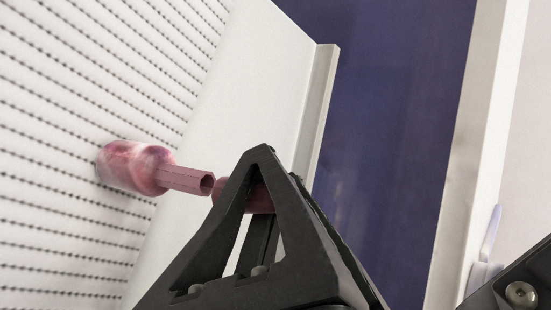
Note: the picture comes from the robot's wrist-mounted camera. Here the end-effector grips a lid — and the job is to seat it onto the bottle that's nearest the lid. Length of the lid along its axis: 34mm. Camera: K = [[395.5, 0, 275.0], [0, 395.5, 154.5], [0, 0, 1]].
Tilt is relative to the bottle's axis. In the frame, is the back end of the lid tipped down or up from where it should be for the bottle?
up

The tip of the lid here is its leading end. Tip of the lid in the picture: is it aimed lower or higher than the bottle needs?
lower

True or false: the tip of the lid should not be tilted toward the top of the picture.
False

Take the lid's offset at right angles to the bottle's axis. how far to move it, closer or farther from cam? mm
farther, 3.2 mm

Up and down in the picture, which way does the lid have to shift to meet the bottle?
Up

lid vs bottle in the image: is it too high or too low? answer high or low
low
